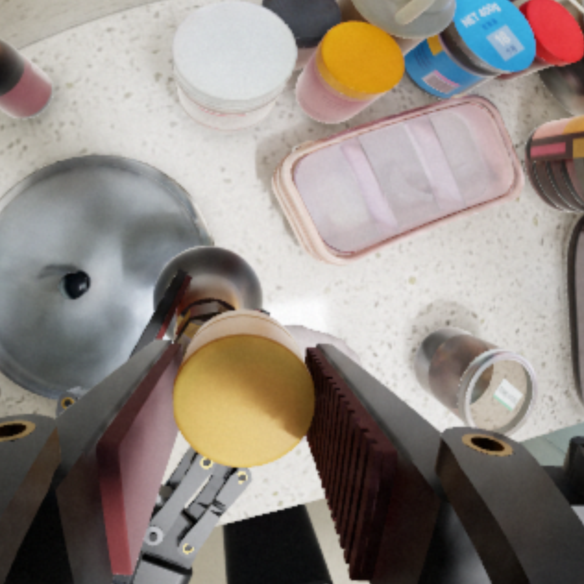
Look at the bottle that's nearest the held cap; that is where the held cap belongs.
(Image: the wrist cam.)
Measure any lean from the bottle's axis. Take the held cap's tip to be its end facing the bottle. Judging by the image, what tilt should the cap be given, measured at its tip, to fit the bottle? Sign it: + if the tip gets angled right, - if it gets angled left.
-5°

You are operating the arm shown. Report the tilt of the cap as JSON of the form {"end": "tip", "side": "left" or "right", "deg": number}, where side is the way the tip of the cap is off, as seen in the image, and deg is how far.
{"end": "tip", "side": "right", "deg": 5}

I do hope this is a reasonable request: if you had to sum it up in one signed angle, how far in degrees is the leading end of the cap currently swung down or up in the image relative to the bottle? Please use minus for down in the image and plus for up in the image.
+3°

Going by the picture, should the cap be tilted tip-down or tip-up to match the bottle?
tip-down

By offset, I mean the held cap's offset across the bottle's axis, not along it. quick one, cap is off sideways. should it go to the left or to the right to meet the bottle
to the left

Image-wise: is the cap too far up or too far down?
Too far up
